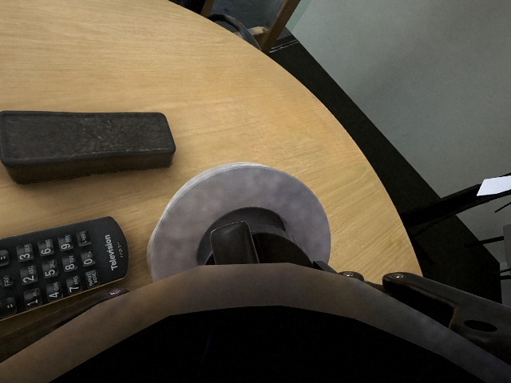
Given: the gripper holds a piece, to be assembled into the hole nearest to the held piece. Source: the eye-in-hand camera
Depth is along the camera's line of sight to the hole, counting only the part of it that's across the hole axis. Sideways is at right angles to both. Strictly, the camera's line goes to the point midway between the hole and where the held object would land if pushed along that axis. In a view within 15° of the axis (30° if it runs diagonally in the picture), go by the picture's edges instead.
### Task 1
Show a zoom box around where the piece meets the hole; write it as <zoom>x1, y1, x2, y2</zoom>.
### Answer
<zoom>150, 140, 390, 380</zoom>
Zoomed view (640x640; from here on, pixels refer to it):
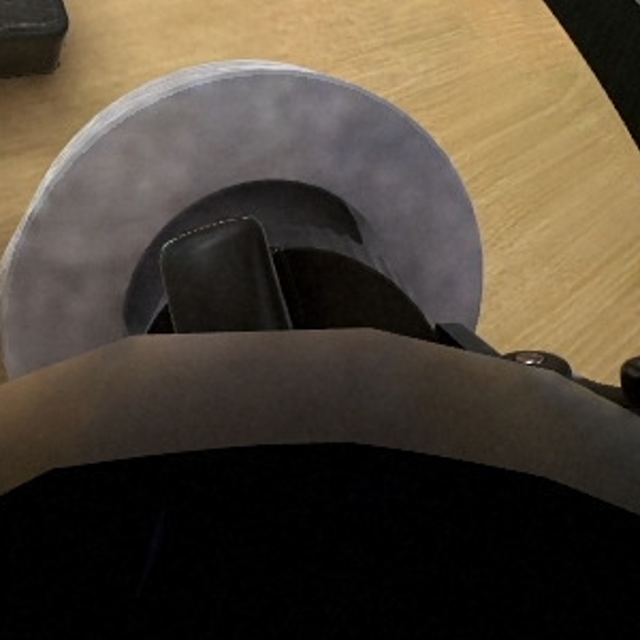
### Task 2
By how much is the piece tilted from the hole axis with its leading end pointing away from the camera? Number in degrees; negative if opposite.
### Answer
+13
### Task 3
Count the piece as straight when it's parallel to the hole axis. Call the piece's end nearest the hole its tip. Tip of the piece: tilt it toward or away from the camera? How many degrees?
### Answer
Toward, 13°
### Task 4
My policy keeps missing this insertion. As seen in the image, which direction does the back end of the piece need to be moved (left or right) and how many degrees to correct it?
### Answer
Right, 10 degrees
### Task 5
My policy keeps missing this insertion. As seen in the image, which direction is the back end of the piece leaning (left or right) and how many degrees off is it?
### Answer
Left, 10 degrees
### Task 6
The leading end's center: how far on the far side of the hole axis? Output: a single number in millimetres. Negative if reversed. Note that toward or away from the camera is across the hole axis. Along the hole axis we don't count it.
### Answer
+9
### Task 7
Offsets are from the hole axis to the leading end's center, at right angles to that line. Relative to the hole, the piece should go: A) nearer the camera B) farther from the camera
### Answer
A
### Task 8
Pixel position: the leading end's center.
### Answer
(289, 363)
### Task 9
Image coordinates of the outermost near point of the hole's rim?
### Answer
(204, 196)
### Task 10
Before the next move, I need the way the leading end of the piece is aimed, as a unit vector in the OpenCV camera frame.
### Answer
[0.00, -0.07, 1.00]
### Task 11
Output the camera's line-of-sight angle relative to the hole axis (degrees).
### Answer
29 degrees
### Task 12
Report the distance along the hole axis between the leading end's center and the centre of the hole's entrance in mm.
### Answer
10 mm
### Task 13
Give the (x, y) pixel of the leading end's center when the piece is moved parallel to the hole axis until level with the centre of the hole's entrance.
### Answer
(279, 344)
